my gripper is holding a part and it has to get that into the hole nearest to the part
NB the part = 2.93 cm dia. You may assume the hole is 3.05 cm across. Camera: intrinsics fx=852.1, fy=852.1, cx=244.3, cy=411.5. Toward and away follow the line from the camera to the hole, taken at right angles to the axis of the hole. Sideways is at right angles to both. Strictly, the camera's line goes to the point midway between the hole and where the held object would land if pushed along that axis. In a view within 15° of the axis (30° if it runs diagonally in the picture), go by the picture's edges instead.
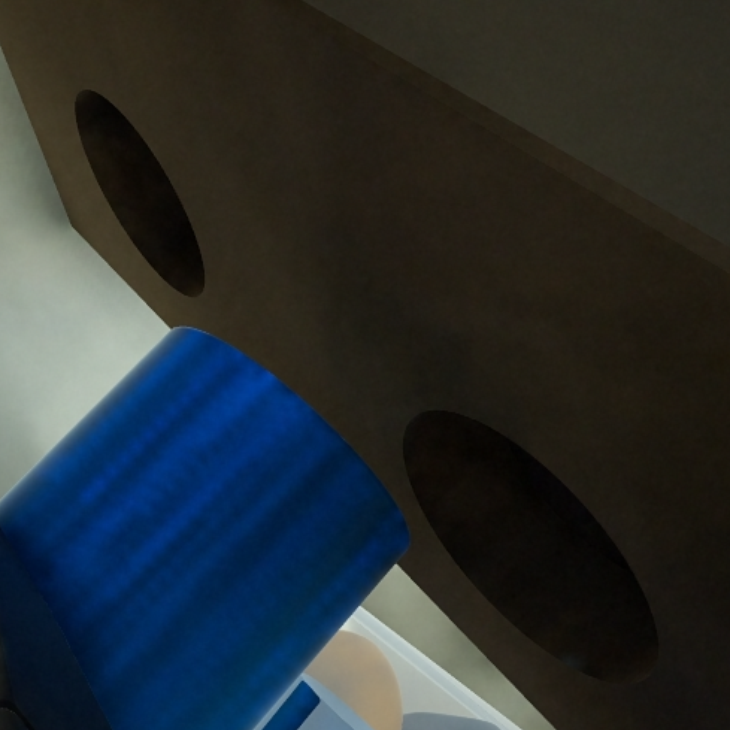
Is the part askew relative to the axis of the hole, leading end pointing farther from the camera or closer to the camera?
closer

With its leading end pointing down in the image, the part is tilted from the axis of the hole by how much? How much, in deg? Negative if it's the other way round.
-11

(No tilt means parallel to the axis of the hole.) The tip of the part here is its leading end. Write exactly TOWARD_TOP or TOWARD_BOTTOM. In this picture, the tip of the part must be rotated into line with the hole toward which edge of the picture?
TOWARD_BOTTOM

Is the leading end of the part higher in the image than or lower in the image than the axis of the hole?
higher

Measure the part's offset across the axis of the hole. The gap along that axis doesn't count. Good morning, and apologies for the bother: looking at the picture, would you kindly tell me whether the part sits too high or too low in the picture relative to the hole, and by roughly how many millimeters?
Too high, by 20 mm

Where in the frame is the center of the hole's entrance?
(514, 546)

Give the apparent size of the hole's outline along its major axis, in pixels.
348 px

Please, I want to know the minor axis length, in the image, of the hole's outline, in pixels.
135 px

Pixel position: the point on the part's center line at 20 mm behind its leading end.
(136, 602)

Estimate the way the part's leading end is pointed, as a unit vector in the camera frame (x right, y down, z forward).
[0.67, -0.71, 0.21]

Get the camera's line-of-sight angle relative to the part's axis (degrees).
78°

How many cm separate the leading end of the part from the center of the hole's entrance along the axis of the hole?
1.2 cm

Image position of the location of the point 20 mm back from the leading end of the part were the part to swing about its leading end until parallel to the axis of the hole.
(105, 566)

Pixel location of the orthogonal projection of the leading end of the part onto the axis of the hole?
(421, 622)

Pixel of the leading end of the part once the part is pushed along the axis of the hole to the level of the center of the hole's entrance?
(382, 371)
